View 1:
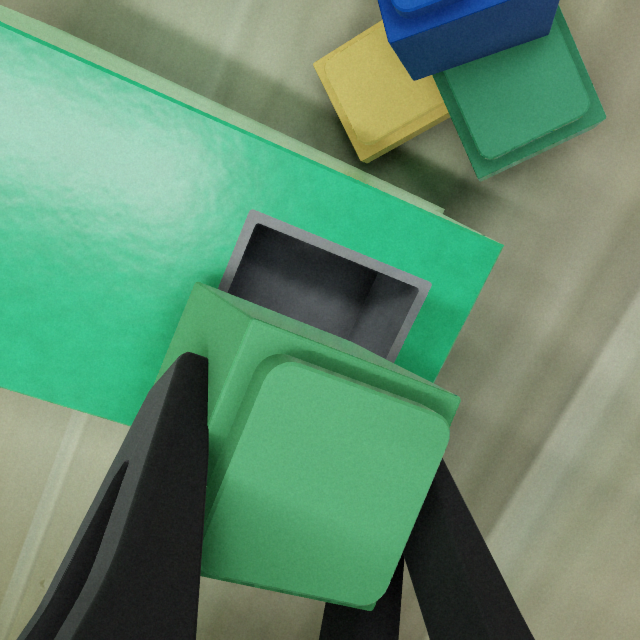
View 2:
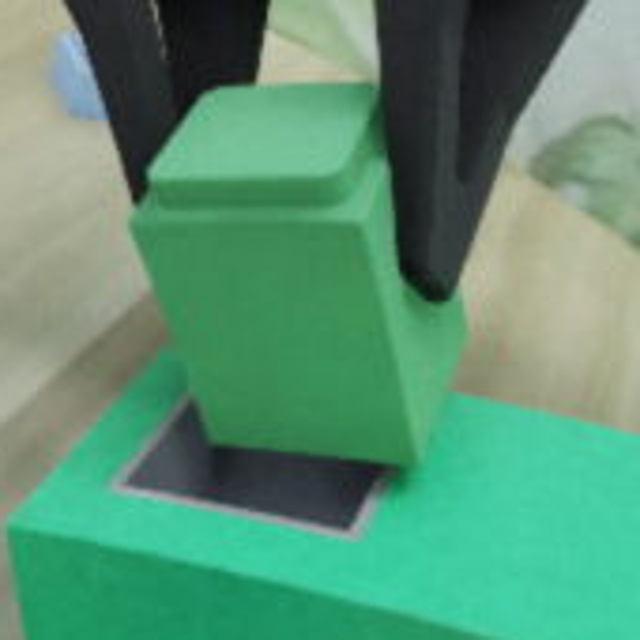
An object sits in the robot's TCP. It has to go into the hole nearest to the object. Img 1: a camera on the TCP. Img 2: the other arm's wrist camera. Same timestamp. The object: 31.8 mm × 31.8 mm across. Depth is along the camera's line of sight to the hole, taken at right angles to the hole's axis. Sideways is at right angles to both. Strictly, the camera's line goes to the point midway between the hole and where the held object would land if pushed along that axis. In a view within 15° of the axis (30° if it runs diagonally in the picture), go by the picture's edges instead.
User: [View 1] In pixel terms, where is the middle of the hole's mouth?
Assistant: (305, 337)

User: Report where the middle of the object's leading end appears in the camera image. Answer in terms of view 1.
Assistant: (243, 393)

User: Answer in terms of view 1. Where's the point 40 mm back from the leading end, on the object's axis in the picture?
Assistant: (322, 482)

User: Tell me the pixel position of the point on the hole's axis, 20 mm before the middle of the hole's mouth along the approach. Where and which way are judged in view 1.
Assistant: (322, 380)

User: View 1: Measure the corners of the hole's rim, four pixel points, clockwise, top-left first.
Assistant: (256, 222), (420, 288), (347, 437), (189, 385)

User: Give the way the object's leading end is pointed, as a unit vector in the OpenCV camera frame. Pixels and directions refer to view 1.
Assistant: [-0.35, -0.17, 0.92]

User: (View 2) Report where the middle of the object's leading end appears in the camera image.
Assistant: (343, 389)

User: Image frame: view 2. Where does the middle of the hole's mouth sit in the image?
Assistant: (271, 449)

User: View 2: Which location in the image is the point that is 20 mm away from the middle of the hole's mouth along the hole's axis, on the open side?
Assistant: (262, 322)

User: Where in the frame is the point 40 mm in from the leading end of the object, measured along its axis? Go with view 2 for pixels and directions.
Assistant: (272, 146)

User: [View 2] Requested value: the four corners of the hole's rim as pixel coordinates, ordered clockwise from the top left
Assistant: (205, 383), (408, 418), (348, 531), (121, 485)

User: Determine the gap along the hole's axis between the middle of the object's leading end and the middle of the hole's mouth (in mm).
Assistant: 5.0 mm

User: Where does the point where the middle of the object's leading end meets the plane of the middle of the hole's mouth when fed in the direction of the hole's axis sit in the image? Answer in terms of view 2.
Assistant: (344, 419)

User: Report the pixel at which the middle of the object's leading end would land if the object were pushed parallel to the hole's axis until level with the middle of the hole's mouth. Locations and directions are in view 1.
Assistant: (242, 382)

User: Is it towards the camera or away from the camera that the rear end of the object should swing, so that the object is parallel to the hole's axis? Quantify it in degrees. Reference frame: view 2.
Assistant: away, 9°

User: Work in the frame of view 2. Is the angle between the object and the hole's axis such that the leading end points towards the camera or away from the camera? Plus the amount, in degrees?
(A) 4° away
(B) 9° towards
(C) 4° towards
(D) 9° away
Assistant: D

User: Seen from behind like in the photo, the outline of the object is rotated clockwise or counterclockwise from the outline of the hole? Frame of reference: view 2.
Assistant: clockwise

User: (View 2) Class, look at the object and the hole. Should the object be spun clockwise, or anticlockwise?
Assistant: anticlockwise

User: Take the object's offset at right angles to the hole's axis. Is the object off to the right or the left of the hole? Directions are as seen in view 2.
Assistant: It's off to the right.

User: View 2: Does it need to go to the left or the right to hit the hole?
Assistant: left

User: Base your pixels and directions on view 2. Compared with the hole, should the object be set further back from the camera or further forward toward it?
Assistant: Further forward

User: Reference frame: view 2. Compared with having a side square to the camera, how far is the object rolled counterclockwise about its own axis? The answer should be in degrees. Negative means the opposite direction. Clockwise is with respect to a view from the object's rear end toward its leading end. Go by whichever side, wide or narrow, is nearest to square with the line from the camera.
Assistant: -25
